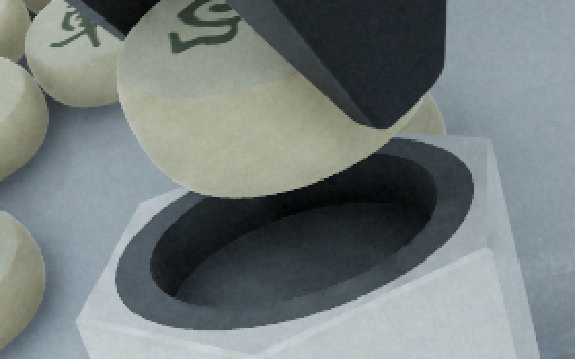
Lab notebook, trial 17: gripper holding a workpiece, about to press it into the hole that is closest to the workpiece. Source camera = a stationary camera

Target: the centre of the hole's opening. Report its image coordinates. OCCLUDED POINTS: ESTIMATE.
(293, 222)
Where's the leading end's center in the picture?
(293, 107)
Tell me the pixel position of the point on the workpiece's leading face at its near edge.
(322, 183)
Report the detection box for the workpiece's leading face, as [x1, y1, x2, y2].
[157, 26, 435, 201]
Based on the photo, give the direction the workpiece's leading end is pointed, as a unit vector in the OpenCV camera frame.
[0.29, 0.76, 0.58]
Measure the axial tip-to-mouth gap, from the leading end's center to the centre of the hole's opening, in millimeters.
16 mm
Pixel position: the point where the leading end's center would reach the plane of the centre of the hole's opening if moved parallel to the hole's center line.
(329, 224)
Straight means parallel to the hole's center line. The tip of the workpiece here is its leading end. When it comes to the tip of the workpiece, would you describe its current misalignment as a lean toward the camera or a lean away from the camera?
Away
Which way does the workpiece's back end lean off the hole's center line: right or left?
Left
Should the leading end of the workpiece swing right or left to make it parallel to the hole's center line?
Left
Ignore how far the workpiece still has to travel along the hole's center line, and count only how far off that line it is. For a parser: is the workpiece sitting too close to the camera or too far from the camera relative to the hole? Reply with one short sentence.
It is too close to the camera.
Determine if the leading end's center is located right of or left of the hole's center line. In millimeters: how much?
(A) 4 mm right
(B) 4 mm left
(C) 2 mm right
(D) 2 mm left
A
